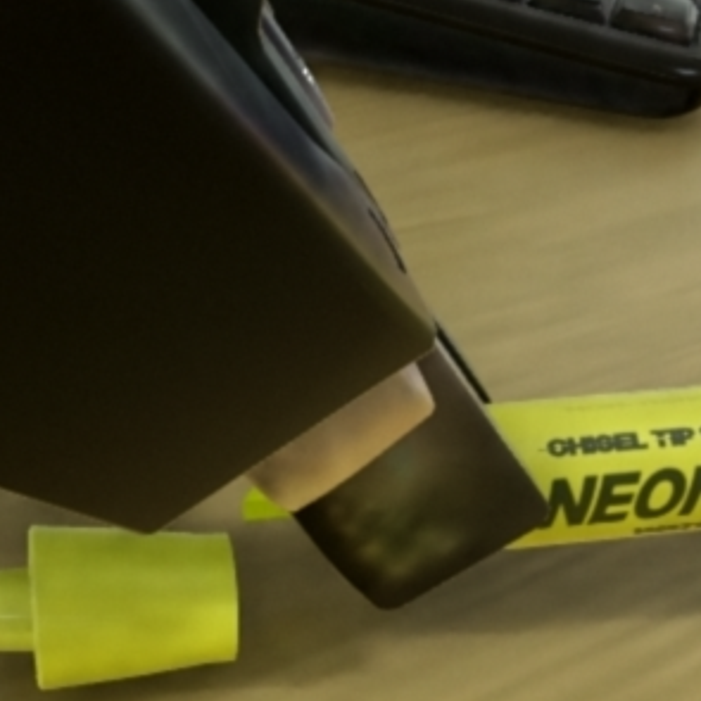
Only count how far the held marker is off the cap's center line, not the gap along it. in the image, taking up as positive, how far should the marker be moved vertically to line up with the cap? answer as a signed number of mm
-10 mm
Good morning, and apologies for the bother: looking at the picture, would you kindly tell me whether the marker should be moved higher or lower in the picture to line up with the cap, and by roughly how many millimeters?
Lower, by 10 mm
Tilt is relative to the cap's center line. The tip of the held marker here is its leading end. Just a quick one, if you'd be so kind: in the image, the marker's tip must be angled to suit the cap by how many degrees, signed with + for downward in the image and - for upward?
-2°
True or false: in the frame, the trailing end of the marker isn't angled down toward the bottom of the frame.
True
